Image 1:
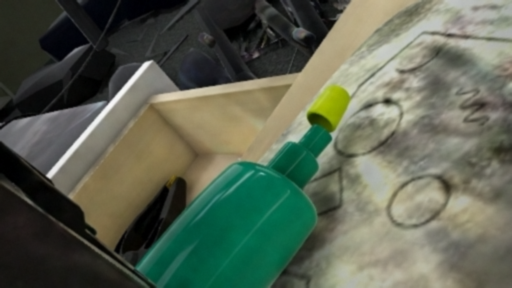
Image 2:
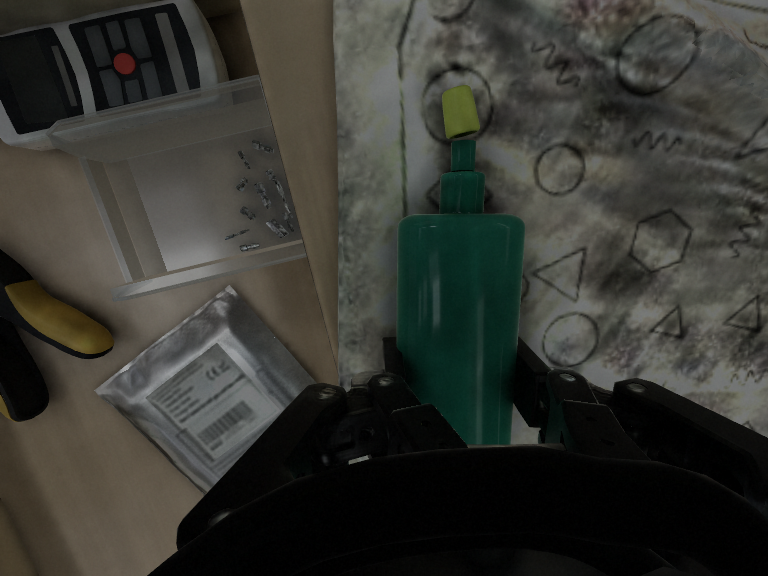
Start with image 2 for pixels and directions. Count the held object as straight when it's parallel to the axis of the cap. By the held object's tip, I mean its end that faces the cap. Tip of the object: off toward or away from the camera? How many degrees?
Away, 4°
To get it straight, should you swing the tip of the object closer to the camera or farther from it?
closer
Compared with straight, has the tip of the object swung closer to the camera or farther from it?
farther
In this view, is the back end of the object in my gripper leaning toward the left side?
Yes
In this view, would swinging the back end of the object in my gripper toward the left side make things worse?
Yes
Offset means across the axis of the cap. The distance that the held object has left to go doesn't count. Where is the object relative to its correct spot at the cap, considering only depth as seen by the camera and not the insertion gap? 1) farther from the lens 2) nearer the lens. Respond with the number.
1
